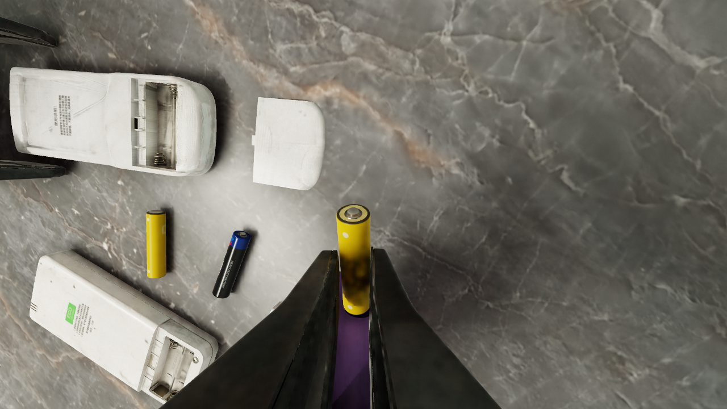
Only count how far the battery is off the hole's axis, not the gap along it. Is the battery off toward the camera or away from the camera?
toward the camera
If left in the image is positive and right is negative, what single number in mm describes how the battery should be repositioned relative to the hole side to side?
-1.5 mm
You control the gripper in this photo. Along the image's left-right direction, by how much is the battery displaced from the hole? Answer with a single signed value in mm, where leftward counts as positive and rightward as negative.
+1.5 mm
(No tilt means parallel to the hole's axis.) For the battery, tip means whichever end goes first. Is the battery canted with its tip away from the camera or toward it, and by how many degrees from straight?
Tip toward the camera, 2°
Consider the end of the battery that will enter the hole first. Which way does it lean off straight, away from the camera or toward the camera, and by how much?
Toward the camera, 2°
